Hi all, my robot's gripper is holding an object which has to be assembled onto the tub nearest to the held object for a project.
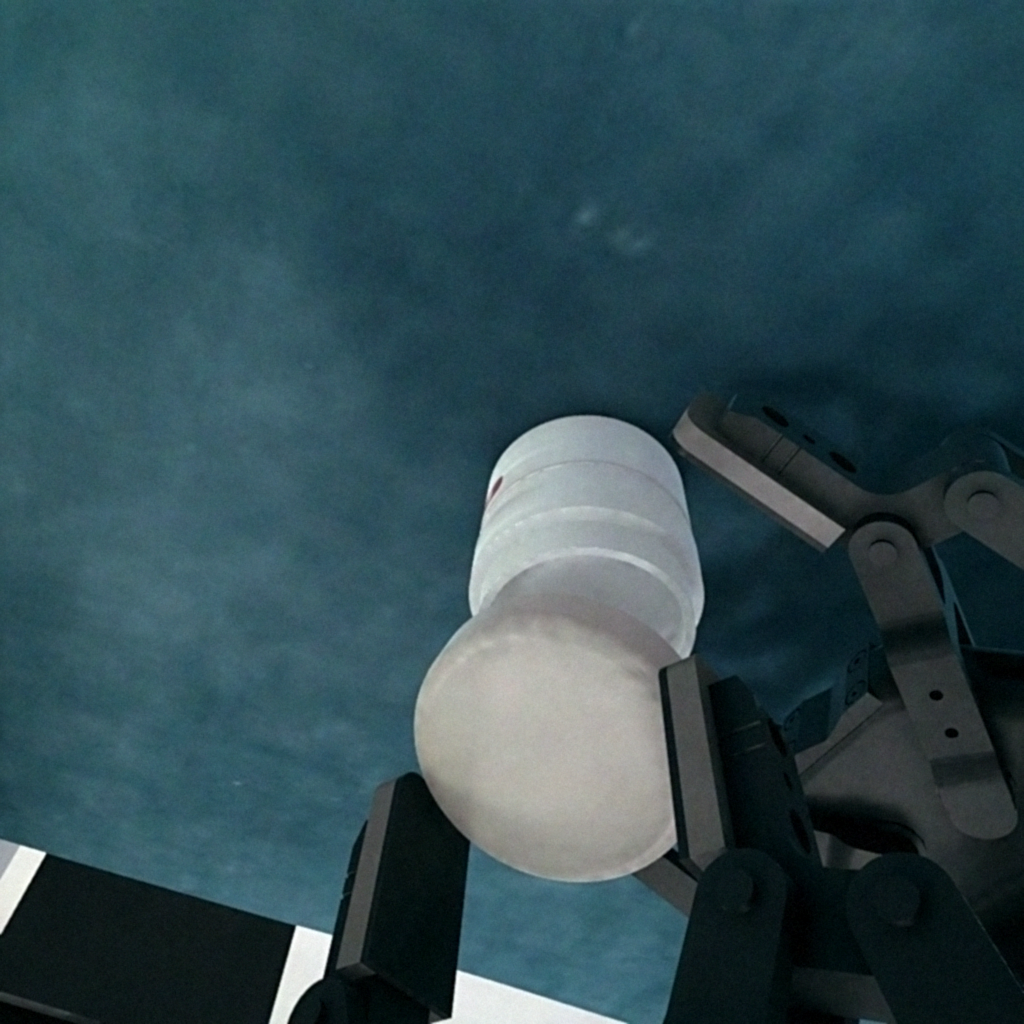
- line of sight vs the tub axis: 44°
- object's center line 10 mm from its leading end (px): (552, 753)
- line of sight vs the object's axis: 33°
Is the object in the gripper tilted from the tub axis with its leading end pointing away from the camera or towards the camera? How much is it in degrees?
away, 19°
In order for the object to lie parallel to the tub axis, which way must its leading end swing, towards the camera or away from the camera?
towards
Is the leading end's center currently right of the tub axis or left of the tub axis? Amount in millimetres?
left, 3.8 mm
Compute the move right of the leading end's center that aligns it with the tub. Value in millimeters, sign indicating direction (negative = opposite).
3.8
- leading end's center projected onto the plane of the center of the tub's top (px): (566, 665)
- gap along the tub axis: 16.1 mm
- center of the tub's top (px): (585, 633)
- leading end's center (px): (564, 725)
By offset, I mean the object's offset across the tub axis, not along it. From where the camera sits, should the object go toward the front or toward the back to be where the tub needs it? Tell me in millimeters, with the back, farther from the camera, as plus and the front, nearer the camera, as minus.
-9.2 mm
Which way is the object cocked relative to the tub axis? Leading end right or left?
right
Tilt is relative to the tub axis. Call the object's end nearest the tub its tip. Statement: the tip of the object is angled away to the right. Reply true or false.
true
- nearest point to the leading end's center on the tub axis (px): (585, 693)
